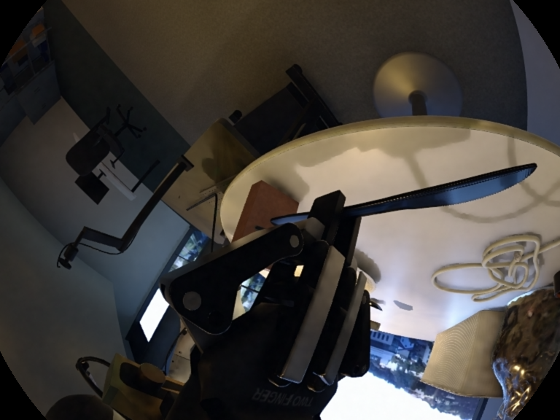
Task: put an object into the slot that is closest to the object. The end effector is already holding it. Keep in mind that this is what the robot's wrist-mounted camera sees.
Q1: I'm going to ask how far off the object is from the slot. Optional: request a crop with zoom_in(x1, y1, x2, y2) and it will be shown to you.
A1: zoom_in(210, 180, 310, 280)
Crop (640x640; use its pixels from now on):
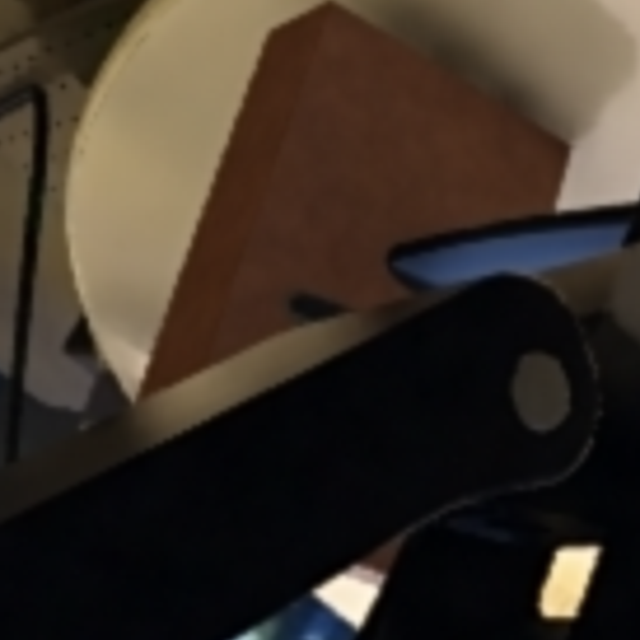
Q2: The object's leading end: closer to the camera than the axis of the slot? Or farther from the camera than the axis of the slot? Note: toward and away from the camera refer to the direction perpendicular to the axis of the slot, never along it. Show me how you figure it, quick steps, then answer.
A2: Leading end at [414, 285], slot at [351, 332]
Gap along the axis ≈ 22.5 mm
Pushed straight in, it lands at [330, 299]
Its miss has a component of 15.7 px closer to the camera
Scale that way ≈ 5.62 px/mm
Offset = 15.7 / 5.62 = 2.8 mm
Answer: closer
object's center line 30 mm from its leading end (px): [557, 262]
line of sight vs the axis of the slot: 32°
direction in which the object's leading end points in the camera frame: [-0.59, 0.15, 0.79]
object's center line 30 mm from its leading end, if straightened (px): [555, 261]
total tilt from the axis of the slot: 1°
